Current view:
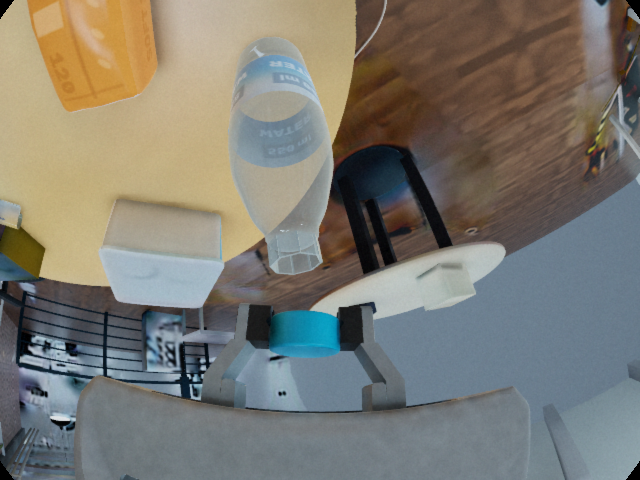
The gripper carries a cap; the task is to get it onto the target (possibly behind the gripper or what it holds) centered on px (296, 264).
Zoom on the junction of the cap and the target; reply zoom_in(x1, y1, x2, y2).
zoom_in(230, 210, 400, 380)
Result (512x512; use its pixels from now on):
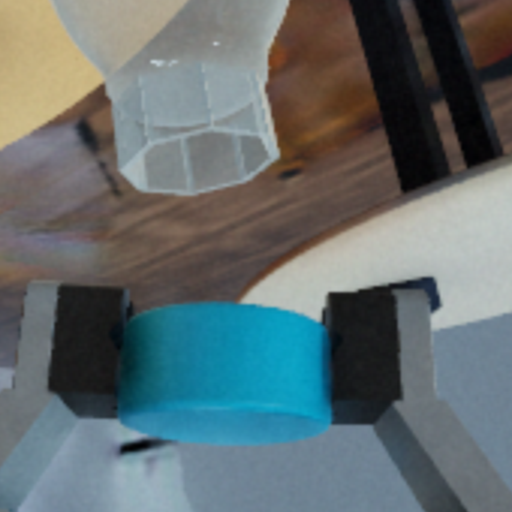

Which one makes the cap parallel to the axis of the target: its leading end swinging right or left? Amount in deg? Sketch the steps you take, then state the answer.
Leading end at (226, 332)
10 mm back along its center line: (224, 396)
If it were straight, that would be at (238, 397)
The difference has a component of 13.3 px left
At about 6.84 px/mm, that's 13.3 / 6.84 = 1.9 mm
Its rear end leans asin(1.9 / 10) = 11° that way, so its leading end points right
So: 11 degrees left

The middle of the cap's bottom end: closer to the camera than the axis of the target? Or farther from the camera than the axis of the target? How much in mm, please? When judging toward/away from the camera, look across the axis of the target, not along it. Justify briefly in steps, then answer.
Leading end at (226, 332), target at (200, 163)
Gap along the axis ≈ 26.3 mm
Pushed straight on, it lands at (199, 174)
Its miss has a component of 10.2 px farther from the camera
Scale that way ≈ 2.48 px/mm
Offset = 10.2 / 2.48 = 4.1 mm
So: 4.1 mm farther

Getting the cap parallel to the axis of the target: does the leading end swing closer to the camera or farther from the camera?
closer
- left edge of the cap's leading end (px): (124, 329)
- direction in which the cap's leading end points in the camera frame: [0.01, -0.83, 0.56]
